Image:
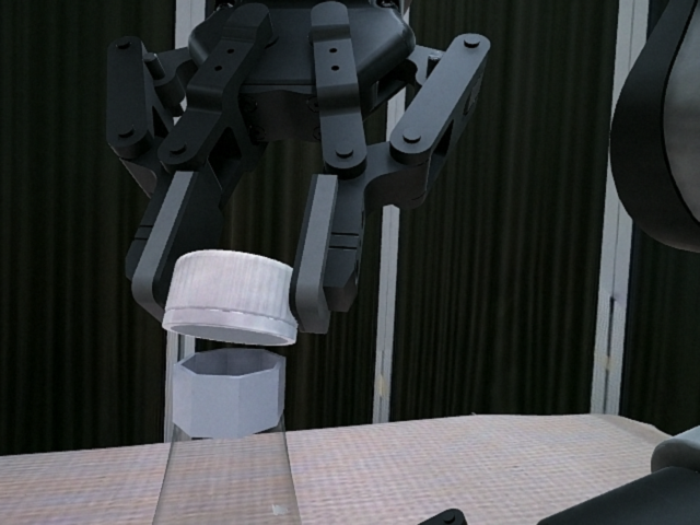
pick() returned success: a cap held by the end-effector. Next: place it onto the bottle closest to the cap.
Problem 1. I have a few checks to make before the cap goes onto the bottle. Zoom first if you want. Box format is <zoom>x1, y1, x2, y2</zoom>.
<zoom>140, 210, 340, 410</zoom>
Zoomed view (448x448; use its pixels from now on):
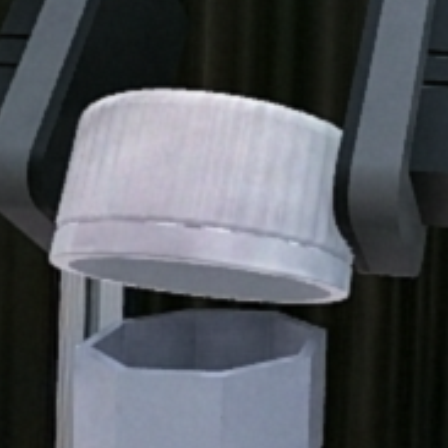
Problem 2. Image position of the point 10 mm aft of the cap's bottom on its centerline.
(219, 192)
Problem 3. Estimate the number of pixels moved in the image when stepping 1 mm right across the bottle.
9.6
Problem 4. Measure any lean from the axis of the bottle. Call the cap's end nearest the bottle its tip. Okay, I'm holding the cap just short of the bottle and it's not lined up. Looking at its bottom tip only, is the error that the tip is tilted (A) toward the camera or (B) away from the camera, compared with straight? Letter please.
A
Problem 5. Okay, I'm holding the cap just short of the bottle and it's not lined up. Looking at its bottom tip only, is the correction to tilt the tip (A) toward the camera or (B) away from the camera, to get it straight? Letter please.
B
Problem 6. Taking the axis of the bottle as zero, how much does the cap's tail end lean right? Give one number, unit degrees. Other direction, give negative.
8
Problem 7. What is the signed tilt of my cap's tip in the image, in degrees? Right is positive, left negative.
-8°
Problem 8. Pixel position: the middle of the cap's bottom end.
(204, 281)
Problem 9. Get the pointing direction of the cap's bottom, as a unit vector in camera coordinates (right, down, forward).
[-0.08, 0.95, -0.32]
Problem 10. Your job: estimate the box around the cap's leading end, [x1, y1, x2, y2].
[48, 254, 348, 303]
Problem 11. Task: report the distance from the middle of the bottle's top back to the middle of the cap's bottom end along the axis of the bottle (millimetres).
6.1
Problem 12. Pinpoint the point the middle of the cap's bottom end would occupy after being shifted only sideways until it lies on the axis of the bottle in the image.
(209, 282)
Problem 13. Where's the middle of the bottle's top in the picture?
(207, 338)
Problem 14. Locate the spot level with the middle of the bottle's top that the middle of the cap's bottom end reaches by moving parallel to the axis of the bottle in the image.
(202, 337)
